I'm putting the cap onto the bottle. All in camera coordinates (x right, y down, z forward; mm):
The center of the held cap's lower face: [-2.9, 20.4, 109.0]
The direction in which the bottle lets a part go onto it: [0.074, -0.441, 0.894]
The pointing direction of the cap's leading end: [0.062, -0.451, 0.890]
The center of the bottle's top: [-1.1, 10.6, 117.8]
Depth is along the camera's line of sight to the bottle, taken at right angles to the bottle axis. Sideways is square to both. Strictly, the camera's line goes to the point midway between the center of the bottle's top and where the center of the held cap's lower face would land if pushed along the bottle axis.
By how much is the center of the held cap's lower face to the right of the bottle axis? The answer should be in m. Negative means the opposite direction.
-0.0003
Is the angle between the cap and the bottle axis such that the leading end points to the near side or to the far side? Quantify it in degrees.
1 degree to the near side
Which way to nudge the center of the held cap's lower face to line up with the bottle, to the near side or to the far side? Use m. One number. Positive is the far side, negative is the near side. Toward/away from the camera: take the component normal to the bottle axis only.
-0.0050
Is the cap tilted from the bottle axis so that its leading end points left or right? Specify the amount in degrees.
1 degree left
